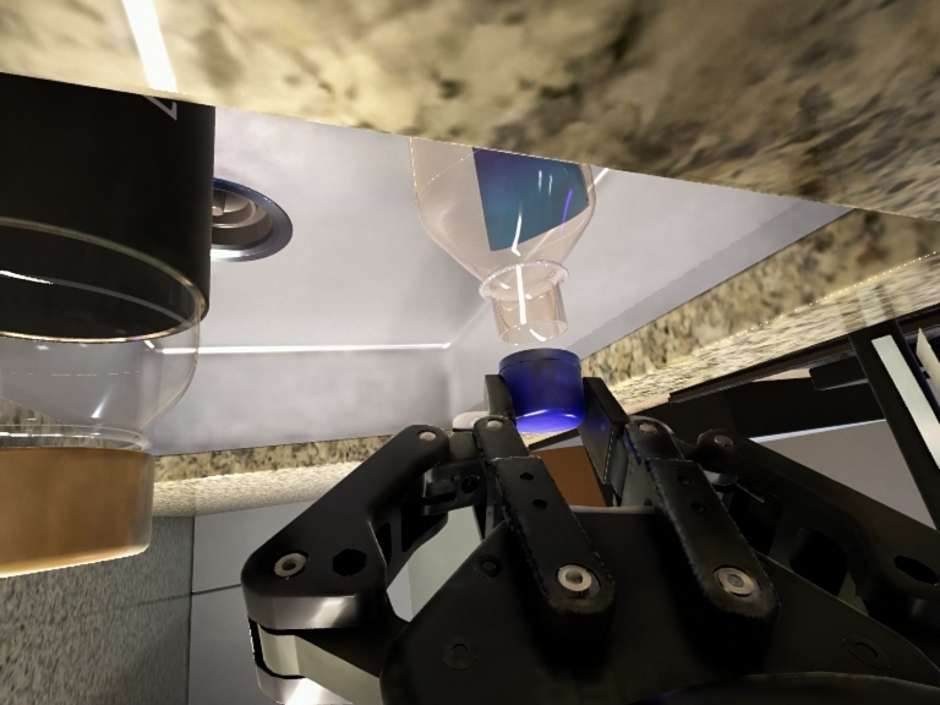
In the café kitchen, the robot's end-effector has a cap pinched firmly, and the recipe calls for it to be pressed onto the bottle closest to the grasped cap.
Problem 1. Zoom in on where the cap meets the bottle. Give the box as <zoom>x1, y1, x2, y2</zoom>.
<zoom>430, 300, 620, 490</zoom>
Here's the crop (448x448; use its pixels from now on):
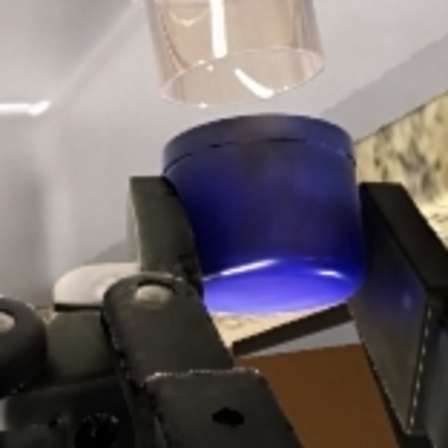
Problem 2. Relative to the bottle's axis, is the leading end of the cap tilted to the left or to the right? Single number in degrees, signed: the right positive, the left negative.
6
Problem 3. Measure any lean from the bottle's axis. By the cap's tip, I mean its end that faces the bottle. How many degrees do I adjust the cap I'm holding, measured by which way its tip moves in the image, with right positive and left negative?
-6°
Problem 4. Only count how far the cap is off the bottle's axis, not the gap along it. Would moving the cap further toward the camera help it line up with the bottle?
Yes
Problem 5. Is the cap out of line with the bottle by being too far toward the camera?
No
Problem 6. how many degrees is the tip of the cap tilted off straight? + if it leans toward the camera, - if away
-7°
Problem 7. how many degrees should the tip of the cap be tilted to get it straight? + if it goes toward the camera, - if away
+7°
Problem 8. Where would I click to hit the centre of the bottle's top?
(242, 78)
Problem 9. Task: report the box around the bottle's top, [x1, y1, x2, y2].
[160, 46, 324, 107]
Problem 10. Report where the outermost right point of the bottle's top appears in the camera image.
(326, 62)
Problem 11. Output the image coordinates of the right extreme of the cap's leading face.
(353, 143)
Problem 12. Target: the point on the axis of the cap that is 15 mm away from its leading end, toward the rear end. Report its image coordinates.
(262, 242)
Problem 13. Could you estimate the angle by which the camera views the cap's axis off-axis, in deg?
69
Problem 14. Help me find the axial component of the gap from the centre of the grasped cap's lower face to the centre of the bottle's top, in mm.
8.2
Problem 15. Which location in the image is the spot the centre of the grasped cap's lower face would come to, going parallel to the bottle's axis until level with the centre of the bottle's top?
(246, 103)
